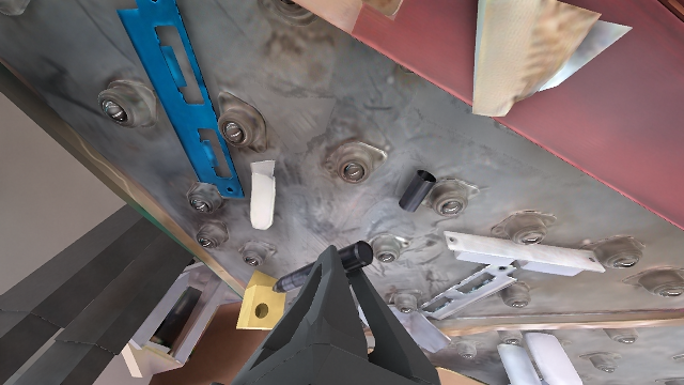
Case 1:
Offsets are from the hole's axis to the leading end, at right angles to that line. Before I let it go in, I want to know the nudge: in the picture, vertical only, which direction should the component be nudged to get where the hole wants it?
Down

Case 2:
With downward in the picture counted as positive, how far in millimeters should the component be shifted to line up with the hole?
+16 mm

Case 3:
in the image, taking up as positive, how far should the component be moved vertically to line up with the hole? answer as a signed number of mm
-16 mm

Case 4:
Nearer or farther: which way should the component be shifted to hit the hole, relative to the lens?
Nearer

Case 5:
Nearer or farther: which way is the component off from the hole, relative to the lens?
Farther

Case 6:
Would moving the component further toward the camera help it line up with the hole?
Yes
